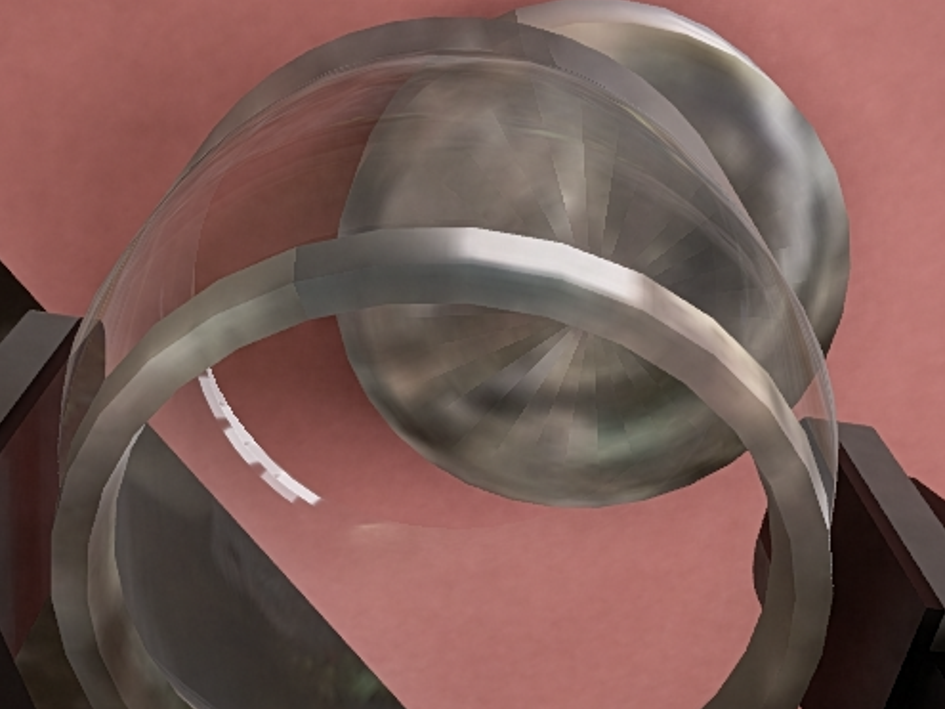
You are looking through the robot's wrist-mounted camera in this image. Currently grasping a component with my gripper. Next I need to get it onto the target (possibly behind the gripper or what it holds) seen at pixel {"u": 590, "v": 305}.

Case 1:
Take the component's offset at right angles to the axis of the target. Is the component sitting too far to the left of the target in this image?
Yes

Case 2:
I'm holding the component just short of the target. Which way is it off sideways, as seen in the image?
Left.
